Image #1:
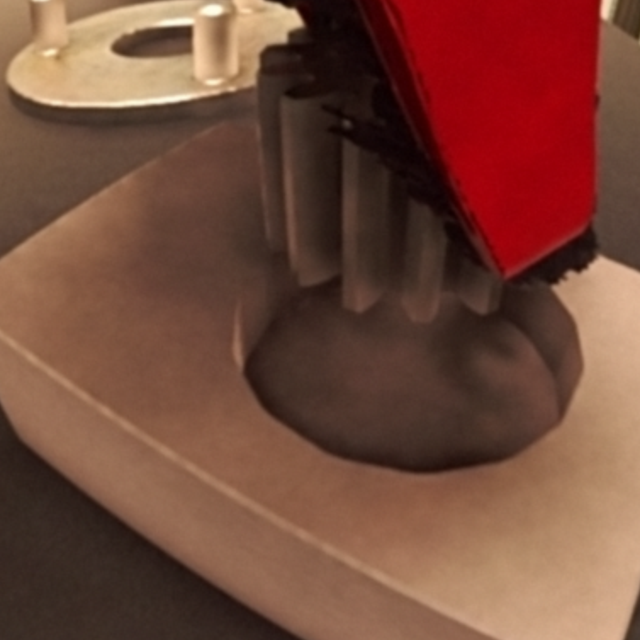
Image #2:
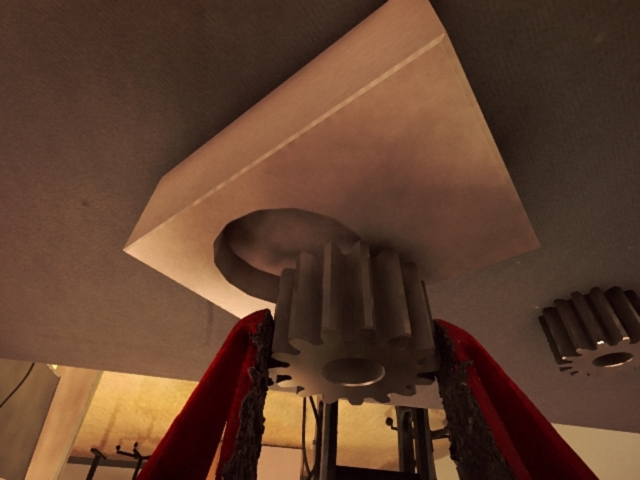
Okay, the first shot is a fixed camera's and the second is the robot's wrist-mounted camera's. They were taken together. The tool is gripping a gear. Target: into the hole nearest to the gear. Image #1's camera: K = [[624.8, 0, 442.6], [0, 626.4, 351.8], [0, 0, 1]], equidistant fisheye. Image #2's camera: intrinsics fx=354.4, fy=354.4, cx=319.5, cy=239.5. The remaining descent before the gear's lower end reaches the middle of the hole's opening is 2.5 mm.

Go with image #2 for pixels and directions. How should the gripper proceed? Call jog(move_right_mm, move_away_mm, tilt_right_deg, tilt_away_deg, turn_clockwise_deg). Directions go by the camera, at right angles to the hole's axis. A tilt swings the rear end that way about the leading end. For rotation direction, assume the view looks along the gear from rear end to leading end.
jog(-17.2, -7.8, 0, 3, 0)
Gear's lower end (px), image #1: [414, 221]
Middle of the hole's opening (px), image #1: [412, 322]
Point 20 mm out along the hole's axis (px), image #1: [434, 182]
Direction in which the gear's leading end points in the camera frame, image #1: [-0.10, 0.69, 0.72]
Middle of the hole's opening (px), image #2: [291, 264]
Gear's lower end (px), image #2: [350, 290]
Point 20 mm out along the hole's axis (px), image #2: [284, 329]
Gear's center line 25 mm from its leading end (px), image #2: [352, 372]
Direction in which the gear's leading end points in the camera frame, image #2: [0.04, -0.71, 0.71]
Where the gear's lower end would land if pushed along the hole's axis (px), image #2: [350, 283]
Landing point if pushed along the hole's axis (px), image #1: [412, 235]

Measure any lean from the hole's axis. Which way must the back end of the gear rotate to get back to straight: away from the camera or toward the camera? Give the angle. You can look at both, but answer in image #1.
Away from the camera, 2°
